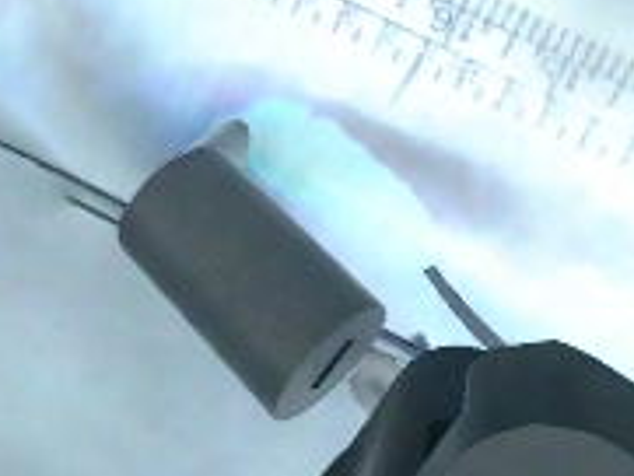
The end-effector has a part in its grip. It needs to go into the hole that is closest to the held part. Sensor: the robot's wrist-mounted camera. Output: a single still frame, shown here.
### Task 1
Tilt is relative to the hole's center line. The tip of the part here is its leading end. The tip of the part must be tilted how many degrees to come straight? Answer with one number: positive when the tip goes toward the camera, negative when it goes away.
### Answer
+6°
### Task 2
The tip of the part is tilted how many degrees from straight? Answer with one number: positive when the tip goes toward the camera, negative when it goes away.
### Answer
-6°
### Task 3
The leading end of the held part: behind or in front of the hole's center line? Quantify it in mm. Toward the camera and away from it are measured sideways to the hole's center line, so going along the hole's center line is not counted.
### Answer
Hard to tell from this view: somewhere between 3 mm in front and 8 mm behind. A closer look or another angle would help.
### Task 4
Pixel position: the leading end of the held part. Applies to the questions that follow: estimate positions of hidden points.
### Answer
[359, 364]
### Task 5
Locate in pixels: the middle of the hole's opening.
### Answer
[332, 364]
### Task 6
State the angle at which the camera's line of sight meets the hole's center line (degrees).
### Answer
75 degrees
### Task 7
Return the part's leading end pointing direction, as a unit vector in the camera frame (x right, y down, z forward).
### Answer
[-0.66, -0.54, 0.52]
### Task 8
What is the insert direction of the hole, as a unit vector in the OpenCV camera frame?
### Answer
[-0.67, -0.61, 0.43]
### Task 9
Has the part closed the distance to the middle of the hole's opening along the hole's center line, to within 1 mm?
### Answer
No
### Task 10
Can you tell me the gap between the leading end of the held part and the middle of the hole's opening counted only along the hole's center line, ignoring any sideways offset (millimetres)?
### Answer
4 mm
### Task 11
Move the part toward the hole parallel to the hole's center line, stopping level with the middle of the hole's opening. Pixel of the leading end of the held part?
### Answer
[345, 350]
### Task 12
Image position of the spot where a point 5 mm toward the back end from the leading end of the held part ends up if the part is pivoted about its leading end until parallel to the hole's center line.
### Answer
[379, 384]
